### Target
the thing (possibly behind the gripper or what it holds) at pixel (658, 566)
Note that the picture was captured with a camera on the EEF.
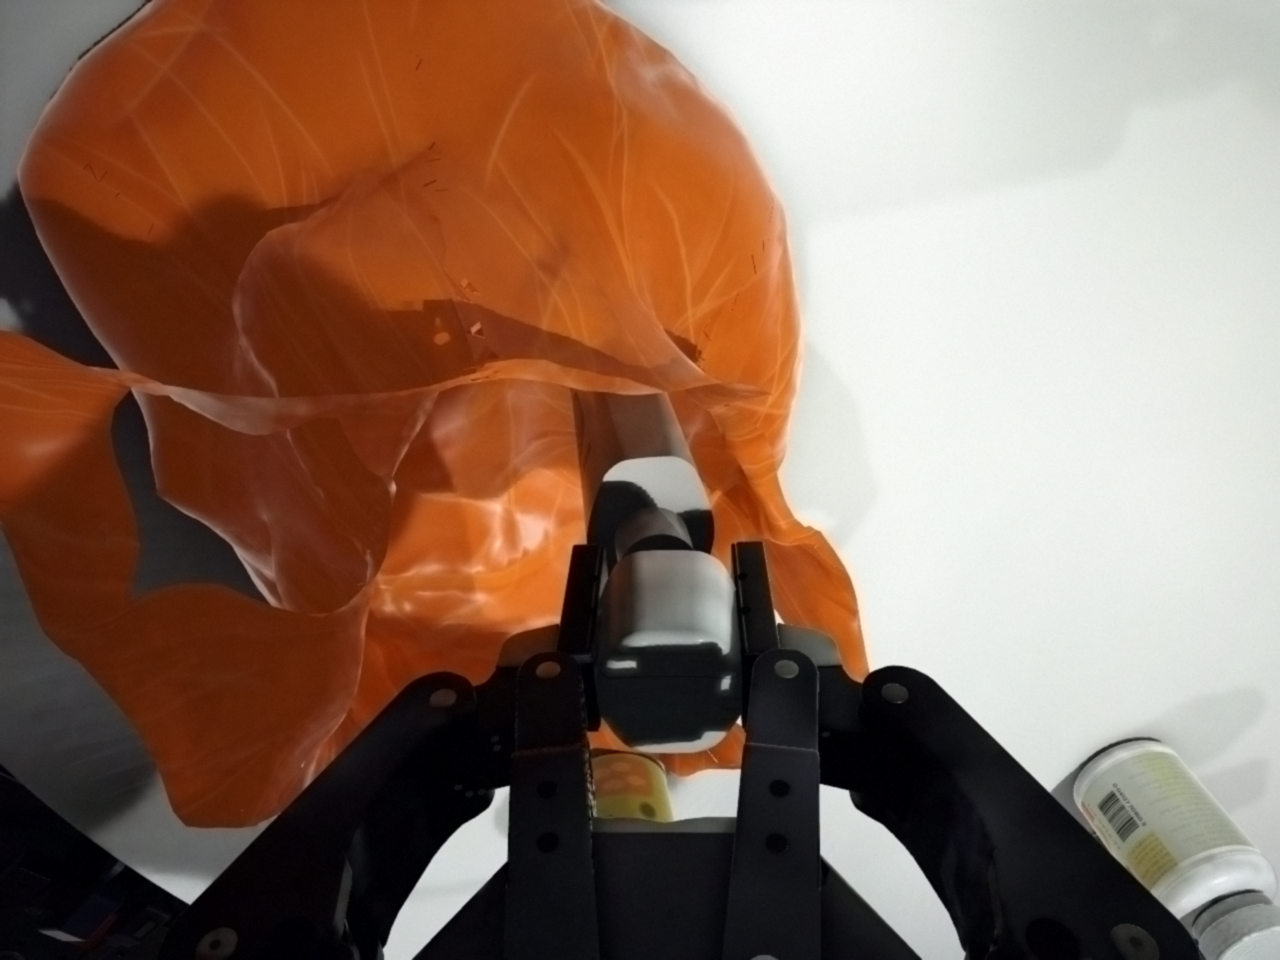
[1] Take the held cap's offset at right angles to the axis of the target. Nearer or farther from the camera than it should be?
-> farther
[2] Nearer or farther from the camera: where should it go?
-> nearer
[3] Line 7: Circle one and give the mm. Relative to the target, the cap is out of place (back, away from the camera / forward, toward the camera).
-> Back, away from the camera, 3 mm
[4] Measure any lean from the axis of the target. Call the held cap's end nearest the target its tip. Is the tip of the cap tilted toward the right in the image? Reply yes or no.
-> yes
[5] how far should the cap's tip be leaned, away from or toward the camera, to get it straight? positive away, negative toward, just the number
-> +12.5°
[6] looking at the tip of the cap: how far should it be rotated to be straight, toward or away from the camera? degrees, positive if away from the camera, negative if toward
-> +12.5°
